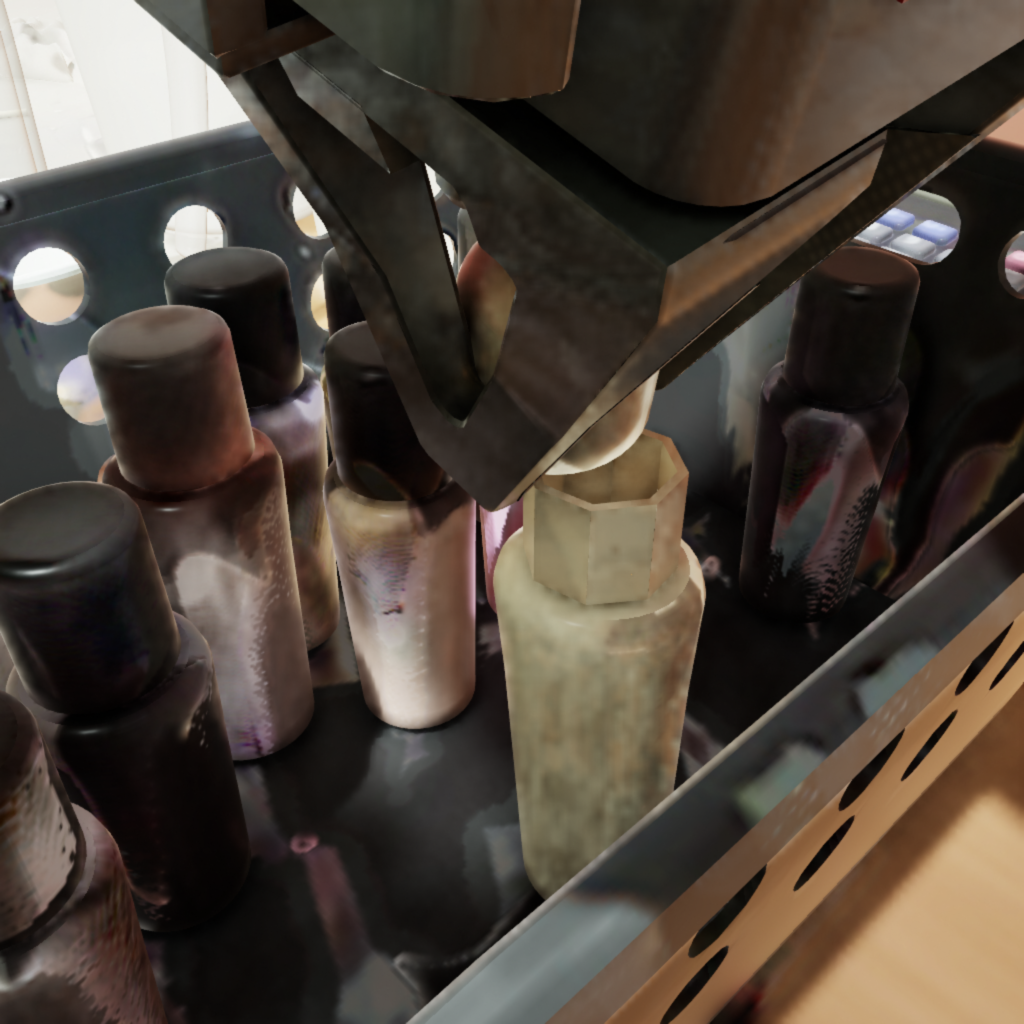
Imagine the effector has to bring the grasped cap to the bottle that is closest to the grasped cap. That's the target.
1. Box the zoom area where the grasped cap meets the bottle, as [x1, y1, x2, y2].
[300, 150, 740, 590]
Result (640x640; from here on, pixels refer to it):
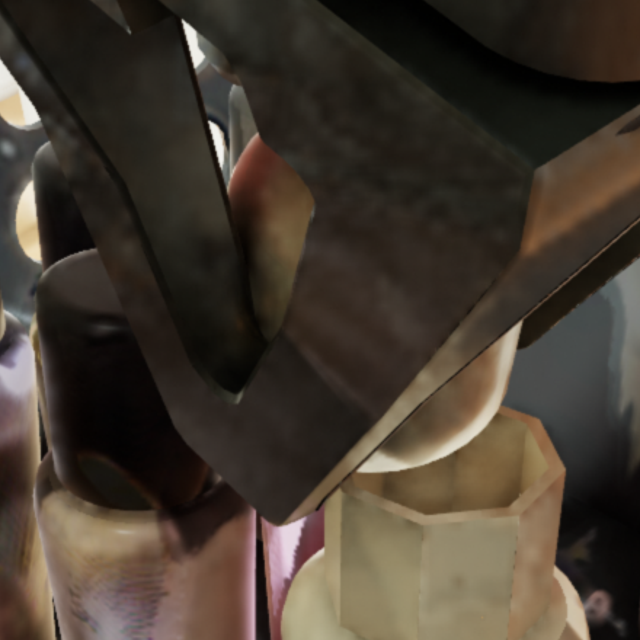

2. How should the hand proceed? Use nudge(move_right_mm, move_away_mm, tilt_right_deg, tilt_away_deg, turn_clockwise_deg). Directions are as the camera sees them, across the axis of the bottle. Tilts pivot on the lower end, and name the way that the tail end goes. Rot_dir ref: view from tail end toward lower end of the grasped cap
nudge(7.8, -3.6, -5, 18, 0)
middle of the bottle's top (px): [443, 454]
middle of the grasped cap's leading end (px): [363, 358]
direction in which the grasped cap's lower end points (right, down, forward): [-0.06, 0.57, 0.82]
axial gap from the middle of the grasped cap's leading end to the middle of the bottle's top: 7.9 mm
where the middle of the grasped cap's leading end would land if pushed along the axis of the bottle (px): [361, 429]
